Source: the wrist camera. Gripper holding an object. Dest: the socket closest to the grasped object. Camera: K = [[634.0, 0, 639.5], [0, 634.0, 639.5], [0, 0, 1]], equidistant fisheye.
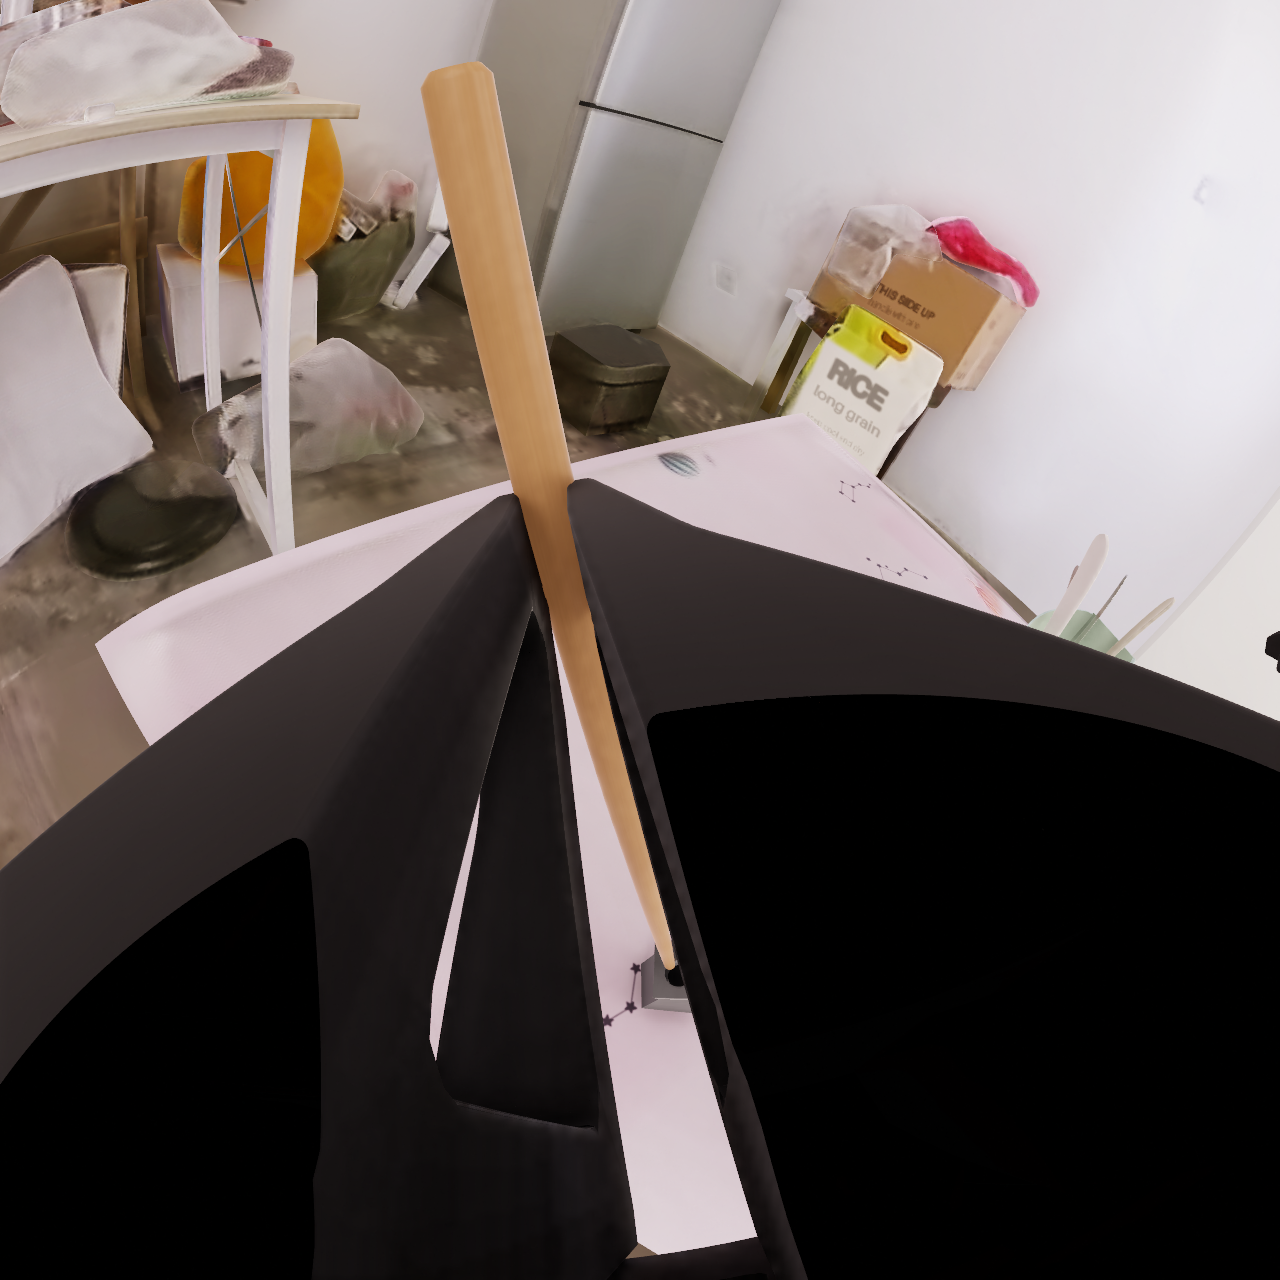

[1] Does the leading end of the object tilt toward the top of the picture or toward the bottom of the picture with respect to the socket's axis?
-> down
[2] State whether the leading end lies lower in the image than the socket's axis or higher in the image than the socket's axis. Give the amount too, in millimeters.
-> higher, 3.0 mm
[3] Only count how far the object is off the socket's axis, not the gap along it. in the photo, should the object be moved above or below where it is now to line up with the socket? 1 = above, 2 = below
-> 2
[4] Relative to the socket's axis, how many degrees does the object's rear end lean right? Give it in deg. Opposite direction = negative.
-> -1.3
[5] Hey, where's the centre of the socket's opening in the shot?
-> (678, 973)
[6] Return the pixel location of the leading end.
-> (669, 965)
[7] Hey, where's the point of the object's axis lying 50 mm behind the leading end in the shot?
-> (659, 928)
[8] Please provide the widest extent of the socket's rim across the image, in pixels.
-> 28 px
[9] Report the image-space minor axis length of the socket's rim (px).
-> 26 px
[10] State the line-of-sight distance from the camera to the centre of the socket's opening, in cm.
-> 24.7 cm
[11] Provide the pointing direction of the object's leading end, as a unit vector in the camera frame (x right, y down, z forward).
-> [0.11, 0.68, 0.73]
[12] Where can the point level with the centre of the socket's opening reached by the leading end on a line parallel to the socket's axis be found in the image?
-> (670, 965)
